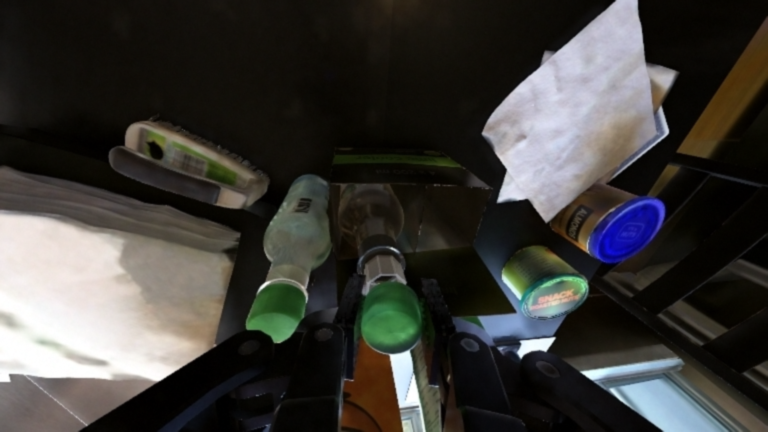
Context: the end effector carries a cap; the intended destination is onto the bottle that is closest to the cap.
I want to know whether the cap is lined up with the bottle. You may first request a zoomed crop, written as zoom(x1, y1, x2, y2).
zoom(350, 240, 450, 340)
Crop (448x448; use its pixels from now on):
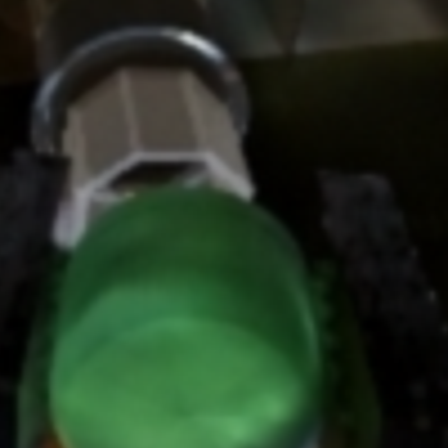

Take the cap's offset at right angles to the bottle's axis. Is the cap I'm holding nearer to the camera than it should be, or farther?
It's farther than it should be.

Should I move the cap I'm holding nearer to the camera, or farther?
I should move it nearer.

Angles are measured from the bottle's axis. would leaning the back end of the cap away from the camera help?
yes

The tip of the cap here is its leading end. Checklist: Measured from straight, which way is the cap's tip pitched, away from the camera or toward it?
The tip is pitched 13° away from the camera.

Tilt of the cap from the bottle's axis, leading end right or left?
Right

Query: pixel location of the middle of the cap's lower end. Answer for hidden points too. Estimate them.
(186, 288)

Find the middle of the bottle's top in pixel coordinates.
(161, 218)

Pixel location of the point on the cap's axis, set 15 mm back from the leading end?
(187, 399)

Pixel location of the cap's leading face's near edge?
(168, 184)

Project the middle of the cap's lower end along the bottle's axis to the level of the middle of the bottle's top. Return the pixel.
(177, 248)

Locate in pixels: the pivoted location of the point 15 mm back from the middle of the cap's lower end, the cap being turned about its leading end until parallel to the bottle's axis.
(215, 420)
